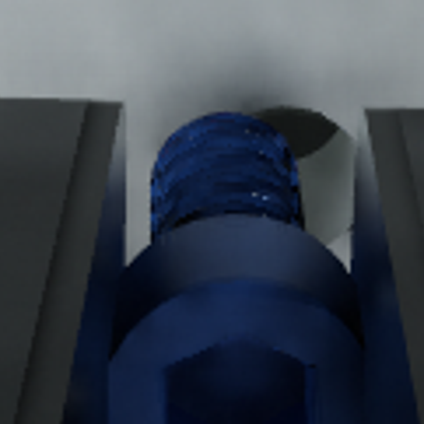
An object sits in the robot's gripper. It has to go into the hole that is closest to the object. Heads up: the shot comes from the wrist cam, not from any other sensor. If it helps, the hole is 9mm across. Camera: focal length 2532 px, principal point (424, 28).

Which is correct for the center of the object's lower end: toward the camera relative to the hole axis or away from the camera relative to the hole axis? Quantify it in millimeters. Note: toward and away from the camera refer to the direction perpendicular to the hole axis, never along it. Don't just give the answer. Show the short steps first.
Leading end at (224, 177), hole at (285, 183)
Gap along the axis ≈ 2.3 mm
Pushed straight in, it lands at (224, 161)
Its miss has a component of 26.4 px toward the camera
Scale that way ≈ 16.4 px/mm
Offset = 26.4 / 16.4 = 1.6 mm
So: 1.6 mm toward
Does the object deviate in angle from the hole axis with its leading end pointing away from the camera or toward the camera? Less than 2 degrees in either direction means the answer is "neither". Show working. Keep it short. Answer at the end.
If it were straight, the object would be seen about 22° from end-on
It's seen about 22° from end-on
Its tail end leans 22 - 22 = 0°
So: neither
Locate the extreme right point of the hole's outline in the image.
(365, 177)
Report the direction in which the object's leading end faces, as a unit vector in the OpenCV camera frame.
[-0.10, -0.32, 0.94]
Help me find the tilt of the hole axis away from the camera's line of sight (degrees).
22
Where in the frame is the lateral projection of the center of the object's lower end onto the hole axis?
(287, 199)
